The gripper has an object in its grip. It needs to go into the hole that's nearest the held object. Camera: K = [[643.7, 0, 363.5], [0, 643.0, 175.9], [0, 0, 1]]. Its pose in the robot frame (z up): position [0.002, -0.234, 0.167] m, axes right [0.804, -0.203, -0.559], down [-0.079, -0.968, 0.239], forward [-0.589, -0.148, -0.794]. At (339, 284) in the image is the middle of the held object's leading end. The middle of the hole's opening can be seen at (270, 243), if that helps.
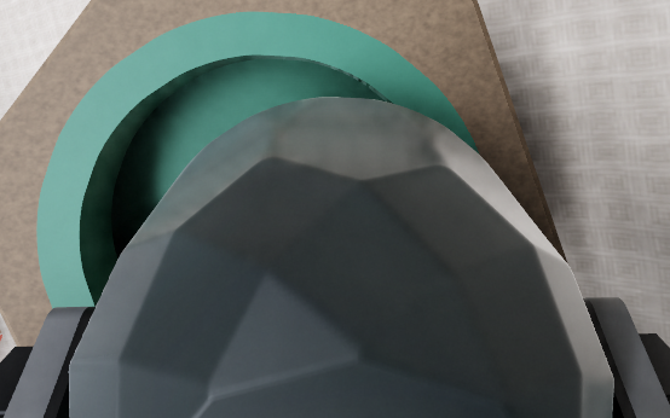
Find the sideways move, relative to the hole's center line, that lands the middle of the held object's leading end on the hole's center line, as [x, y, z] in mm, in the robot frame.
[-10.3, 8.3, 8.0]

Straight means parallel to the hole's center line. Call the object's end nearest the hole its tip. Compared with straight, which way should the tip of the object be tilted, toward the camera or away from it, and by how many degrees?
Away from the camera, 7°

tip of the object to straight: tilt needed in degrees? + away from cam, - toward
+7°

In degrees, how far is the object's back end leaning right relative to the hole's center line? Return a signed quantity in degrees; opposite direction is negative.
1

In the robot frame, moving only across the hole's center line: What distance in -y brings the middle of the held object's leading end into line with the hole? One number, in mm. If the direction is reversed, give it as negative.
-8

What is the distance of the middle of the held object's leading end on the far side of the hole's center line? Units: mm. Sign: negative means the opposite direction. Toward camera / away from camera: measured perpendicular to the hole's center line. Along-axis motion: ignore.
3

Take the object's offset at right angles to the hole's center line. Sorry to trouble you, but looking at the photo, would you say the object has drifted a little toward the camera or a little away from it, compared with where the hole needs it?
away

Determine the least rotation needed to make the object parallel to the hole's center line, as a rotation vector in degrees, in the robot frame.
[-6, 2, 4]

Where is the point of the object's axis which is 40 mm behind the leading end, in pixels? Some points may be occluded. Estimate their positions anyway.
(343, 408)

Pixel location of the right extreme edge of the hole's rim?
(452, 269)

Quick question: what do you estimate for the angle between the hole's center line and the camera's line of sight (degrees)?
15°

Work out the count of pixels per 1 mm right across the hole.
4.8

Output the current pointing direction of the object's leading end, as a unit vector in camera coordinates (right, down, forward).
[-0.05, -0.26, 0.96]

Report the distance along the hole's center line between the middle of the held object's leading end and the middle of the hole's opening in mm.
Unclear from nearly end-on: about 8 to 23 mm. A look from the side would help.

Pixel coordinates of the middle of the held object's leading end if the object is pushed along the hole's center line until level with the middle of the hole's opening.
(338, 268)

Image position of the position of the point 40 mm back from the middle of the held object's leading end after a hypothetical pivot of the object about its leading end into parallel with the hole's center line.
(343, 374)

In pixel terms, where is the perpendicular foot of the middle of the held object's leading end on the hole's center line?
(265, 257)
